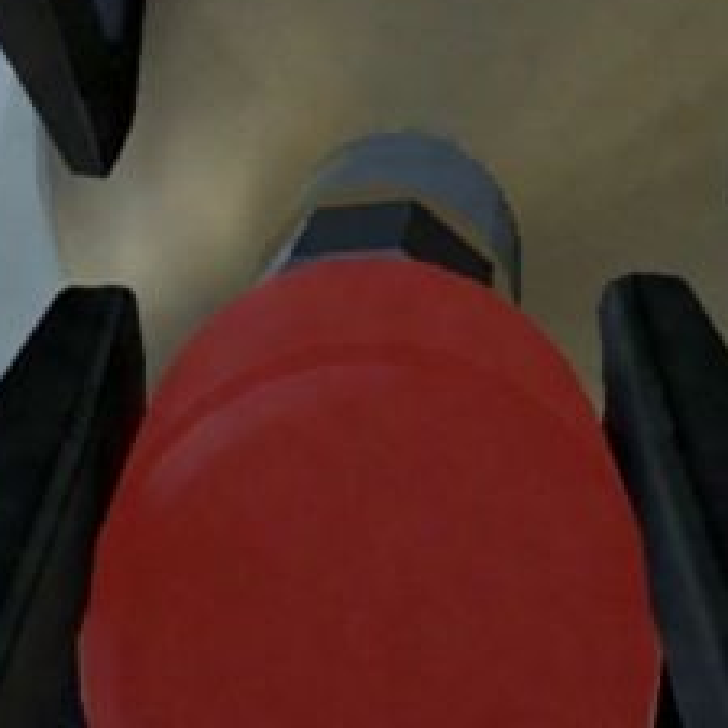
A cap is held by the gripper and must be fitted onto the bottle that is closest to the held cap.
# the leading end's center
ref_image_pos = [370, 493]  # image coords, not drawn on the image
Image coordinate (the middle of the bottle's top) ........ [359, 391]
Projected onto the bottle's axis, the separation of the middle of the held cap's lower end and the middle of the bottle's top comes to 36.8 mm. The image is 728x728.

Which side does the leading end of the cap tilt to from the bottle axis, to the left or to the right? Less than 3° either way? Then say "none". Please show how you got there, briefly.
Leading end at [370, 493]
20 mm back along its center line: [369, 664]
If it were straight, that would be at [327, 670]
The difference has a component of 39.0 px to the right
At about 19.02 px/mm, that's 39.0 / 19.02 = 2.1 mm
Its back end leans asin(2.1 / 20) = 6° that way, so its leading end points to the left
=> left
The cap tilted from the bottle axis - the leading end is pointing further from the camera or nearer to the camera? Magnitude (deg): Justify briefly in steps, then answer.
If it were straight, the cap would be seen about 26° from end-on
It's seen about 24° from end-on
Its back end leans 26 - 24 = 2° nearer to the camera, so its leading end points further from the camera
=> 2° further
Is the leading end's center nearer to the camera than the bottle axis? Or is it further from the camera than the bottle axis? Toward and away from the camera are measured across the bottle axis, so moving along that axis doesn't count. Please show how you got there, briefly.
Leading end at [370, 493], bottle at [359, 391]
Gap along the axis ≈ 36.8 mm
Pushed straight on, it lands at [417, 301]
Its miss has a component of 103.4 px nearer to the camera
Scale that way ≈ 11.09 px/mm
Offset = 103.4 / 11.09 = 9.3 mm
=> nearer
